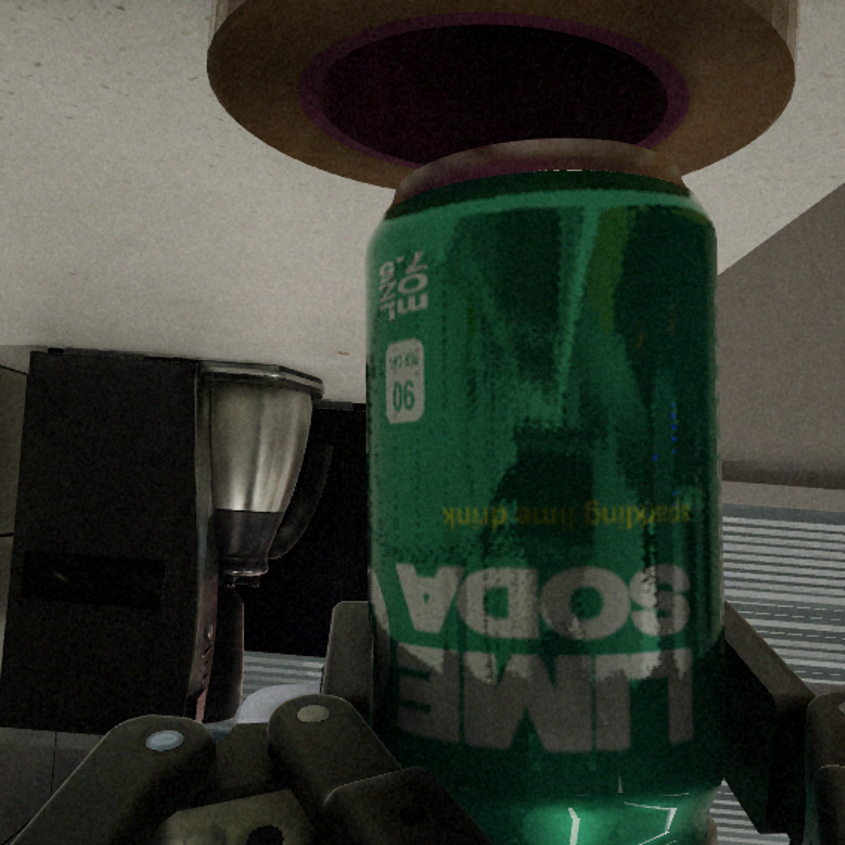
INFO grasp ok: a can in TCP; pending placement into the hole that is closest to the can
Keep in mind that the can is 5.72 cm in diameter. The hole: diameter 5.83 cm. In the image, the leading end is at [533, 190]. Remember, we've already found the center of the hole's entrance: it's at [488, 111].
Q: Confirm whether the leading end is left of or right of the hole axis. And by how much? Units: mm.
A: Right, 8.6 mm
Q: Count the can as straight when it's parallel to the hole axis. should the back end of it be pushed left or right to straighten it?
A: left
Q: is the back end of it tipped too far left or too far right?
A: right
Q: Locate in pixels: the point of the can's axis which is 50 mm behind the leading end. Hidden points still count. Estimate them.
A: [538, 488]
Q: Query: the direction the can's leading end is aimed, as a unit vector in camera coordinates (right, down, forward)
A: [-0.01, -1.00, 0.02]
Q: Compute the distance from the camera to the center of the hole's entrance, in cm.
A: 17.1 cm
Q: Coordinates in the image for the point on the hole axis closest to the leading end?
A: [482, 190]
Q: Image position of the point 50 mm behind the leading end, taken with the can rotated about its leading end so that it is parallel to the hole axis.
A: [511, 487]
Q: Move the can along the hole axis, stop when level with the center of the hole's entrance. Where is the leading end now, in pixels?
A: [540, 111]
